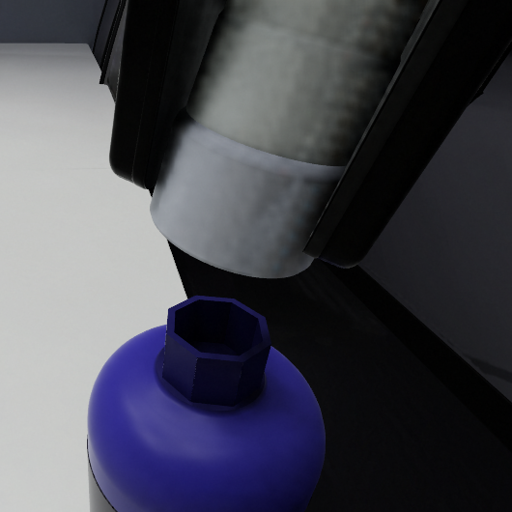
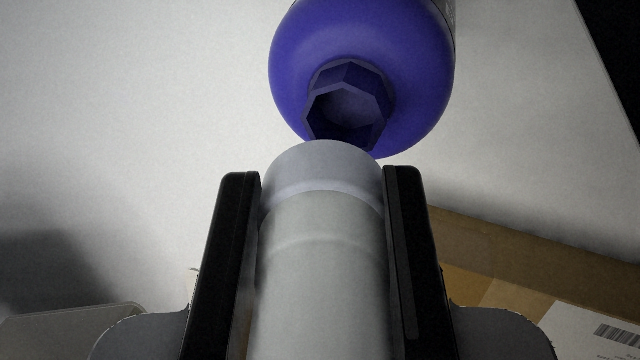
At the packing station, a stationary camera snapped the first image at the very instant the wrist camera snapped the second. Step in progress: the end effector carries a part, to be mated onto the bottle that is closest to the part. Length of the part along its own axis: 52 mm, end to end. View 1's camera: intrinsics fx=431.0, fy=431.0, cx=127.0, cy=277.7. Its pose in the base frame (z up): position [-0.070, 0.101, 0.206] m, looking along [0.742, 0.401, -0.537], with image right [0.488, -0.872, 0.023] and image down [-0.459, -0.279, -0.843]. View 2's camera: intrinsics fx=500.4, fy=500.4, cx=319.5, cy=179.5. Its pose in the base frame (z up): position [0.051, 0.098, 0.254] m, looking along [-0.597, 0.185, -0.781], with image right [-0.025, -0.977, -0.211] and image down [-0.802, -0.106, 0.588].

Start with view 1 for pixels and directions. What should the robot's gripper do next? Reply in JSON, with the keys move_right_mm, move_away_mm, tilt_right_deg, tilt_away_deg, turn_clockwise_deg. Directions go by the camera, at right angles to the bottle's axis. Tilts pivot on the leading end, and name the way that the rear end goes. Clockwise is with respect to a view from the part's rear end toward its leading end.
{"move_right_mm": 0.7, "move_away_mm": 3.9, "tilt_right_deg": -11, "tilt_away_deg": 0, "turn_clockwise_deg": 0}
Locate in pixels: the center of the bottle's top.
[217, 325]
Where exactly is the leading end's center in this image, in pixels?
[229, 230]
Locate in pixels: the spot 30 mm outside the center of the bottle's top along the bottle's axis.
[244, 166]
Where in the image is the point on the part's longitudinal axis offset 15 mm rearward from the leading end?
[268, 131]
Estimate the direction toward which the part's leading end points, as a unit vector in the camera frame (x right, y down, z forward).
[-0.21, 0.80, 0.56]
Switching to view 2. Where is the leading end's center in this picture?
[324, 192]
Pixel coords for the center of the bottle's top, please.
[342, 122]
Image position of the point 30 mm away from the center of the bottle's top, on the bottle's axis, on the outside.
[313, 204]
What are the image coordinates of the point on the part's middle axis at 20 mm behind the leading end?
[323, 262]
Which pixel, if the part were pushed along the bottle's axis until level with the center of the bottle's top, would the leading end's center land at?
[343, 137]
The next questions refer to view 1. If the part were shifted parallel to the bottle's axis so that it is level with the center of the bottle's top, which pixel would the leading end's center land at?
[211, 338]
